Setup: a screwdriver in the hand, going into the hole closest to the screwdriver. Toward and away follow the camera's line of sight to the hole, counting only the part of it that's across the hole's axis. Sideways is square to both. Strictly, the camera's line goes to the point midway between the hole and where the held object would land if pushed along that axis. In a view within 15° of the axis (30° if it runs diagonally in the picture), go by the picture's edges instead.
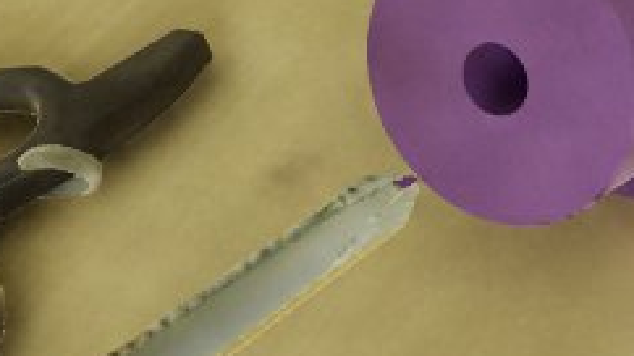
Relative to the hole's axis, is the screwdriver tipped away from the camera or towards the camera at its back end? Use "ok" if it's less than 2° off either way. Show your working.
If it were straight, the screwdriver would be seen about 41° from end-on
It's seen about 53° from end-on
Its back end leans 53 - 41 = 12° away from the camera, so its leading end points towards the camera
So: Away

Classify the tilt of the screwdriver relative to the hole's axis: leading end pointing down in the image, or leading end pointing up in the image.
Up
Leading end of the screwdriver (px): (410, 182)
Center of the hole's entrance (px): (495, 79)
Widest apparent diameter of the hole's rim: 76 px
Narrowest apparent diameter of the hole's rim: 62 px
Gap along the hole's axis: 19.5 mm
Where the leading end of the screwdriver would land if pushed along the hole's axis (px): (516, 124)
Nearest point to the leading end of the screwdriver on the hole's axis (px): (386, 132)
